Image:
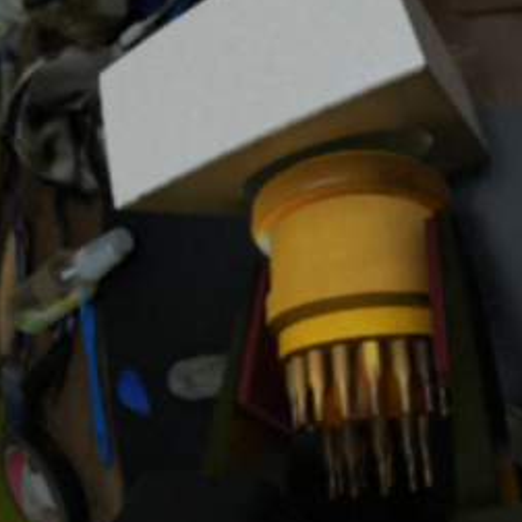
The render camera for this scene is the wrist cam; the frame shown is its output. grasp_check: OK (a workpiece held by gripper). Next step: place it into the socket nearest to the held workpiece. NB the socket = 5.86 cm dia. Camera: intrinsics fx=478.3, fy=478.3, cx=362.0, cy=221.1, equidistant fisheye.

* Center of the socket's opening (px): (336, 170)
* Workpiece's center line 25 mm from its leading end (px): (359, 286)
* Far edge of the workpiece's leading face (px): (357, 247)
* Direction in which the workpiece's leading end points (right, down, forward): [-0.10, -0.87, 0.48]
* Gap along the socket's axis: 11.5 mm
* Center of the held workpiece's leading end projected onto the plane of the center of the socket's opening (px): (340, 168)

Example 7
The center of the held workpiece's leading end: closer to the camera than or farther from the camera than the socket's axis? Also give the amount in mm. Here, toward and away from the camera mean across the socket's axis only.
Hard to tell from this view: probably between 8.0 mm closer and 3.0 mm farther. I'd look again from closer, or from another side.

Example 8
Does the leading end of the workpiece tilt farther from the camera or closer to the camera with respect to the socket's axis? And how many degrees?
21 deg farther

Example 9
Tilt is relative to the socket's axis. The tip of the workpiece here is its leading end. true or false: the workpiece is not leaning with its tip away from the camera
false

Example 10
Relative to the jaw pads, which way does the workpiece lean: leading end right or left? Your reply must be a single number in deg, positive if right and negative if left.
0

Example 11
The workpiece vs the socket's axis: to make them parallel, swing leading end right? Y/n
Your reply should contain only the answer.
No

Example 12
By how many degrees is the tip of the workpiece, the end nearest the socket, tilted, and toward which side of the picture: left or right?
9° to the right
